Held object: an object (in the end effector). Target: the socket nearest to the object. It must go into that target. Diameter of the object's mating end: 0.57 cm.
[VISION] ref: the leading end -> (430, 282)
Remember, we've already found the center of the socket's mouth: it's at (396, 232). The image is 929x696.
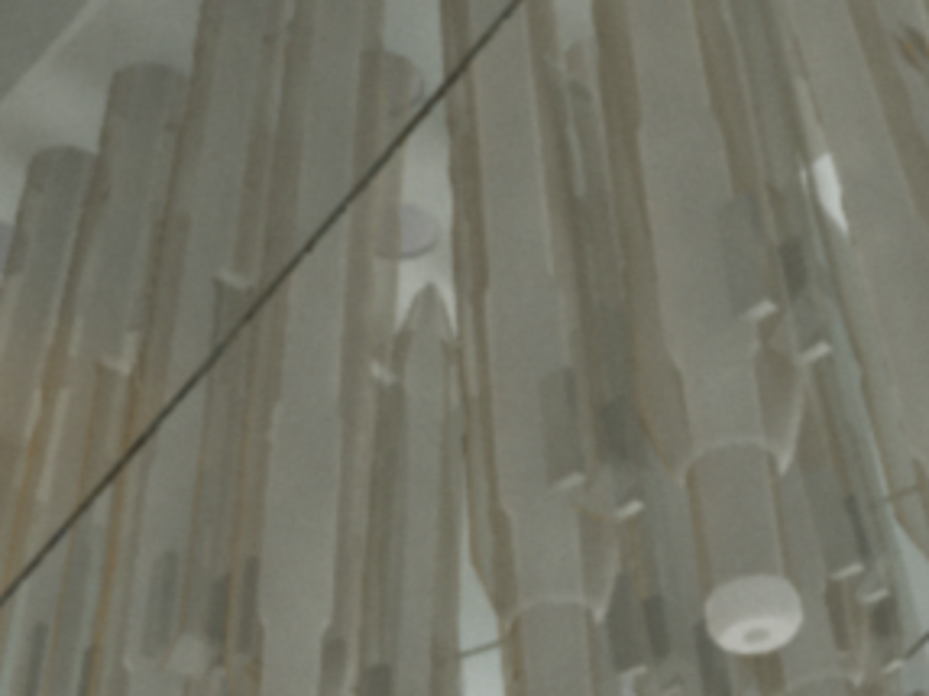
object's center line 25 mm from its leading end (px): (419, 451)
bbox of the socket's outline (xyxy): [355, 205, 437, 257]
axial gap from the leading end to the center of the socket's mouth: 11.0 mm
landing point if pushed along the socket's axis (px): (431, 208)
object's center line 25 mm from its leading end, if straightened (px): (427, 470)
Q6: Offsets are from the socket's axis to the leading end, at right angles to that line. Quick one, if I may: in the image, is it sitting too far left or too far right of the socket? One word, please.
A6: right
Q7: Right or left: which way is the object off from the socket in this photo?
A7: It's off to the right.
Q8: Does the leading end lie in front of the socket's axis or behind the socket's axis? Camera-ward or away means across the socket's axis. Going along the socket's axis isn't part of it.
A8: in front
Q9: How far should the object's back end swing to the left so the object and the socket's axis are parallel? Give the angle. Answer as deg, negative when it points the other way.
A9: -2
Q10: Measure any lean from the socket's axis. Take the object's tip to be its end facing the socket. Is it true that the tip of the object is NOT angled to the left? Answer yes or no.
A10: yes
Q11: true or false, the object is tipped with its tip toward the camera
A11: false
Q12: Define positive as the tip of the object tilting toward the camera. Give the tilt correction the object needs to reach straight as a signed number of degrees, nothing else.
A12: 7
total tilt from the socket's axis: 8 deg
